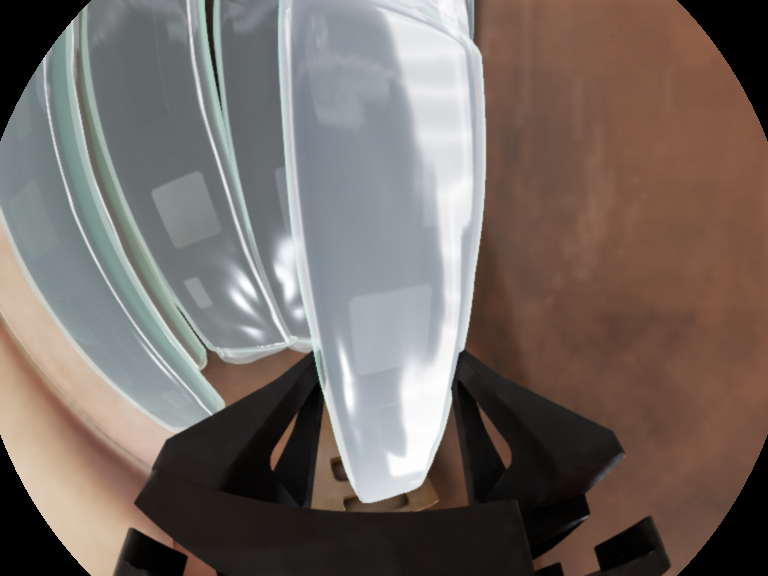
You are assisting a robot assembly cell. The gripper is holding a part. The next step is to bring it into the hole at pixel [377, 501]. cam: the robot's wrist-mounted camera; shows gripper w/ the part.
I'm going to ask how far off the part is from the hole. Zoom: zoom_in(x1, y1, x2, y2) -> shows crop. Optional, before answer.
zoom_in(240, 266, 550, 576)
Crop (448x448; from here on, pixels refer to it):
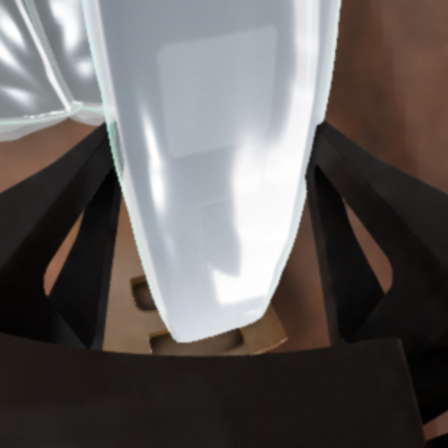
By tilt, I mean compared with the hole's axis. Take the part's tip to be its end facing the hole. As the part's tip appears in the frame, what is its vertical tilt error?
Tip tilted down
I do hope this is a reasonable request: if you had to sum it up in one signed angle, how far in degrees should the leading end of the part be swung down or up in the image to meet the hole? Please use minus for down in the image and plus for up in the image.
+7.5°
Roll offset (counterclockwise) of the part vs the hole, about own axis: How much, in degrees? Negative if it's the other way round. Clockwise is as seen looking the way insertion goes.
-1.3
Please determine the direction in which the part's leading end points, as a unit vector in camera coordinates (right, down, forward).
[0.02, 0.87, 0.49]
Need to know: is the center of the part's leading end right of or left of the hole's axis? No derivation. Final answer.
Right
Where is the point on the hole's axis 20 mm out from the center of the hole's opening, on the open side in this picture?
(199, 334)
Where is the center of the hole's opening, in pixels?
(198, 340)
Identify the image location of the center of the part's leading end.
(215, 316)
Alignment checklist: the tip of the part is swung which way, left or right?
right
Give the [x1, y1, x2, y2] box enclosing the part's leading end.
[165, 287, 264, 343]
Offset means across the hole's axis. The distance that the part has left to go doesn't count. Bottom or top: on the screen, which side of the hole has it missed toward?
top
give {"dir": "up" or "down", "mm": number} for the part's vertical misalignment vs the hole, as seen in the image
{"dir": "up", "mm": 11.5}
